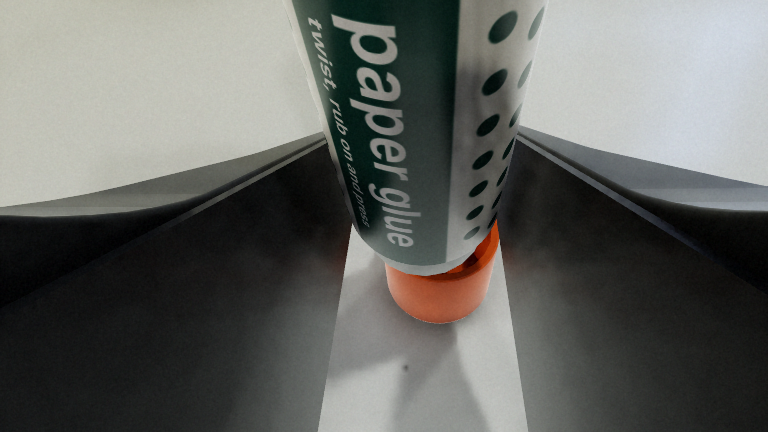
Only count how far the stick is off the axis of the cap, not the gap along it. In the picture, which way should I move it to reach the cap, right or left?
right
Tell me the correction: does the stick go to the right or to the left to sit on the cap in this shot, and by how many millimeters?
To the right, 3.5 millimeters
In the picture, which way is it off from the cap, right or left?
left
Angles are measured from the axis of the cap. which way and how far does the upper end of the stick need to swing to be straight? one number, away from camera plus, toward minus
+8°
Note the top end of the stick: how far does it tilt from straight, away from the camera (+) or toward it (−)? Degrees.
-8°
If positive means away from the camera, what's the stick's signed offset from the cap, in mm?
-11.8 mm
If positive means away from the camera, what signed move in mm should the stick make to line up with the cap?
+11.8 mm
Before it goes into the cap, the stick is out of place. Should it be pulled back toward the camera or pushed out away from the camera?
Pushed out
